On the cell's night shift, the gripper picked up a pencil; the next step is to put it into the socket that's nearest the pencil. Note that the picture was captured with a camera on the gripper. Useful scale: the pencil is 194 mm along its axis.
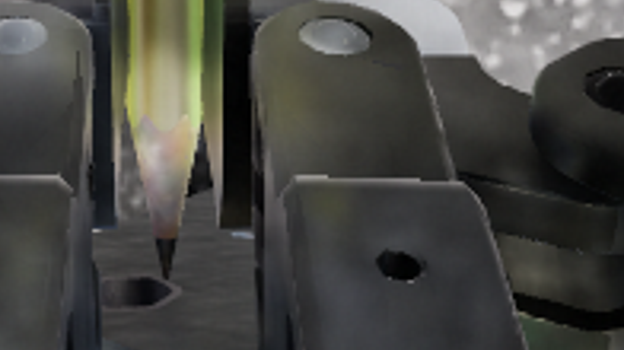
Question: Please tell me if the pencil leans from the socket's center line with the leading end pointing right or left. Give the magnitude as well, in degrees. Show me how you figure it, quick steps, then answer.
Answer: Leading end at (166, 279)
20 mm back along its center line: (165, 83)
If it were straight, that would be at (153, 83)
The difference has a component of 11.8 px right
At about 10.05 px/mm, that's 11.8 / 10.05 = 1.2 mm
Its back end leans asin(1.2 / 20) = 3° that way, so its leading end points left
So: Left, 3°
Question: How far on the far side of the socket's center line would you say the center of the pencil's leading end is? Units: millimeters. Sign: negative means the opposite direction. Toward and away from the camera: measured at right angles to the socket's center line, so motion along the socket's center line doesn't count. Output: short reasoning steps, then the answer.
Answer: Leading end at (166, 279), socket at (129, 292)
Gap along the axis ≈ 0.1 mm
Pushed straight in, it lands at (166, 279)
Its miss has a component of 11.1 px away from the camera
Scale that way ≈ 3.6 px/mm
Offset = 11.1 / 3.6 = 3.1 mm
So: 3.1
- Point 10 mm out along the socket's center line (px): (122, 193)
